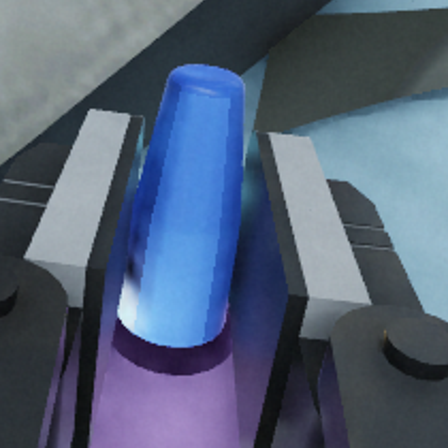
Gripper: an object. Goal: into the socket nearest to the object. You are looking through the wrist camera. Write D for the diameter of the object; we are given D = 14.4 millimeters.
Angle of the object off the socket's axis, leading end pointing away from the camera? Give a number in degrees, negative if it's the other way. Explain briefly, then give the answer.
If it were straight, the object would be seen about 47° from end-on
It's seen about 55° from end-on
Its back end leans 55 - 47 = 8° away from the camera, so its leading end points toward the camera
So: -8

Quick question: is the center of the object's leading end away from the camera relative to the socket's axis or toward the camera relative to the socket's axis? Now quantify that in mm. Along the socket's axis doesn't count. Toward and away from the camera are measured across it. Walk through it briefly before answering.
Leading end at [170, 314], socket at [170, 323]
Gap along the axis ≈ 4.0 mm
Pushed straight in, it lands at [166, 336]
Its miss has a component of 13.6 px toward the camera
Scale that way ≈ 5.17 px/mm
Offset = 13.6 / 5.17 = 2.6 mm
So: 2.6 mm toward
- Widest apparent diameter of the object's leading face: 109 px
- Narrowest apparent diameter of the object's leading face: 63 px
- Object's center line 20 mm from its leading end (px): [191, 180]
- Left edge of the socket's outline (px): [104, 310]
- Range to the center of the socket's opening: 10.6 cm
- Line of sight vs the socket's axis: 46°
